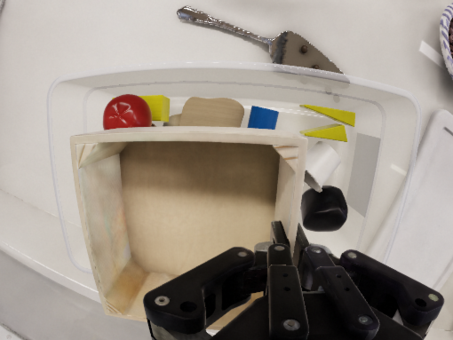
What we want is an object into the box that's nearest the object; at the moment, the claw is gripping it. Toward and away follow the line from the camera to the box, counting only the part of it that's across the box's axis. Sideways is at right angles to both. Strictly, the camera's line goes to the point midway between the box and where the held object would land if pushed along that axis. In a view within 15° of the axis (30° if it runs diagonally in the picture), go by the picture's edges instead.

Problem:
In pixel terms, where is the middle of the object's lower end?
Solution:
(197, 210)

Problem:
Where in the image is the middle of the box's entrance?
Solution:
(220, 191)

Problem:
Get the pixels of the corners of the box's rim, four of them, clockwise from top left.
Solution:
(50, 83), (418, 101), (370, 292), (74, 266)

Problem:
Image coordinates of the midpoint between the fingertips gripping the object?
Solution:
(282, 234)

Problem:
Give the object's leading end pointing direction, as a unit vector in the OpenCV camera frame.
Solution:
[0.04, -0.38, 0.92]

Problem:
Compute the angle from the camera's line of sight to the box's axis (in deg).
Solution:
19°

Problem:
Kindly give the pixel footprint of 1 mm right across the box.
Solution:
1.3

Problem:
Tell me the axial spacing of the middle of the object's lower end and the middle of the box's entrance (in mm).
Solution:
5.9 mm

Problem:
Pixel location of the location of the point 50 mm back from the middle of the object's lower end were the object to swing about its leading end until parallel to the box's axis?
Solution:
(183, 239)

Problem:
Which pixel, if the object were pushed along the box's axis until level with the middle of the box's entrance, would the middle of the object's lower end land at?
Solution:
(198, 207)

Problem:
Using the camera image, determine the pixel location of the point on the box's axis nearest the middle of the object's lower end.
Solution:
(219, 194)

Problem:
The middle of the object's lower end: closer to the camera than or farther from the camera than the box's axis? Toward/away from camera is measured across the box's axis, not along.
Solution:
Farther

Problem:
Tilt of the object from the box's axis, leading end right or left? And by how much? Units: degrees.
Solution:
Left, 1°
